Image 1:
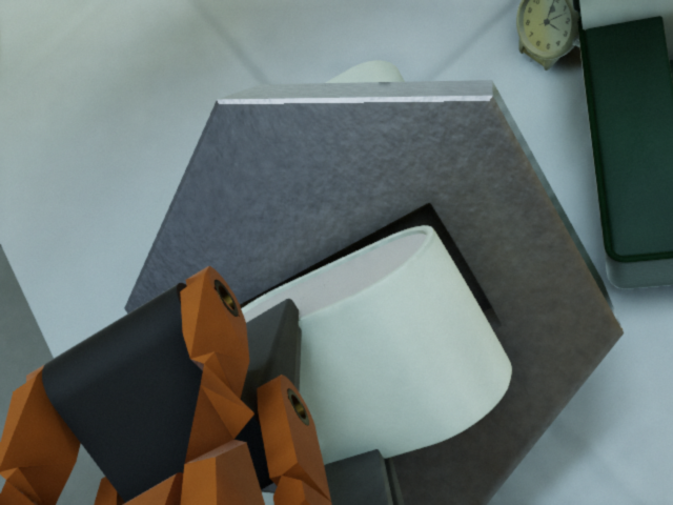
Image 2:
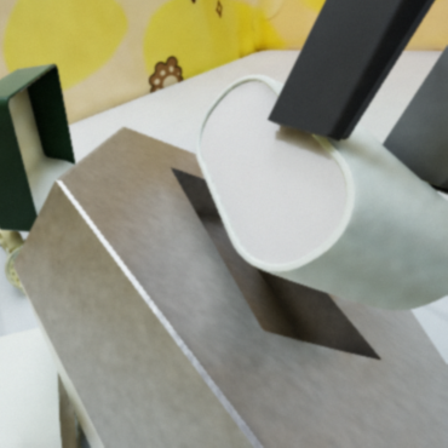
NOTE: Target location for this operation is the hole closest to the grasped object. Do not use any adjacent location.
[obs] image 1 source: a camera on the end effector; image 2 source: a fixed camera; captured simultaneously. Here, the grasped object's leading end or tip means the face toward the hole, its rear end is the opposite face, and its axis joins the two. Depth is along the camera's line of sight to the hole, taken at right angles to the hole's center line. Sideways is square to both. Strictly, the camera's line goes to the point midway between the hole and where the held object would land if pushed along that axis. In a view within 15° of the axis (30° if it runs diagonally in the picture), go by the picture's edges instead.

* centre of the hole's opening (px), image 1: x=355, y=320
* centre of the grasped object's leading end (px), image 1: x=367, y=321
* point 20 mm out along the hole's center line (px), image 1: x=343, y=350
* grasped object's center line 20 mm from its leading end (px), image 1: x=346, y=358
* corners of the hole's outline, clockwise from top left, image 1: x=219, y=315, x=430, y=201, x=504, y=326, x=291, y=422
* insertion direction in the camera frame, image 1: [0.20, -0.32, 0.93]
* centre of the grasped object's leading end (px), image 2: x=257, y=214
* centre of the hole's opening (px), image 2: x=252, y=242
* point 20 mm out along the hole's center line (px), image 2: x=291, y=201
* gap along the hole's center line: 8.2 mm
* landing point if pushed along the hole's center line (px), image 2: x=243, y=229
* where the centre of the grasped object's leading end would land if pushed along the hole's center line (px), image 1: x=372, y=310
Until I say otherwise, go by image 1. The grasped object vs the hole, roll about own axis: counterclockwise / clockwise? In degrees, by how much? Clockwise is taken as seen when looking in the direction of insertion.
1° clockwise
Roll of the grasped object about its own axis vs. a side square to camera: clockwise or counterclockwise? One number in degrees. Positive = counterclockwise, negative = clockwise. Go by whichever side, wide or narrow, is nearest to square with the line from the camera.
-33
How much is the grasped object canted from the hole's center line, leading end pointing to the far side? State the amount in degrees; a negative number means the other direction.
-8
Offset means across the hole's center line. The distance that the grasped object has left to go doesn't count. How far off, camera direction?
5.2 mm too close to the camera.
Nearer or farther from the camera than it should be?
nearer
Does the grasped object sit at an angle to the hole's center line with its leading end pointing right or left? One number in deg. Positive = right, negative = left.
5
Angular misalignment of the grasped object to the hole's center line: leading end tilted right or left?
right
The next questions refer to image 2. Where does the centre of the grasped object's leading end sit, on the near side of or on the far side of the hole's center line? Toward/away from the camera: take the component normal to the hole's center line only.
far side
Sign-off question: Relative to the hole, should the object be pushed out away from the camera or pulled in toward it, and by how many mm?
In toward the camera, 3.7 mm
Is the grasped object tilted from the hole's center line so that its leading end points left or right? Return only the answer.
left
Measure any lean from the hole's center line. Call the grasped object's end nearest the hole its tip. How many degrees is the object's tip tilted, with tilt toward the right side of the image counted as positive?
-7°
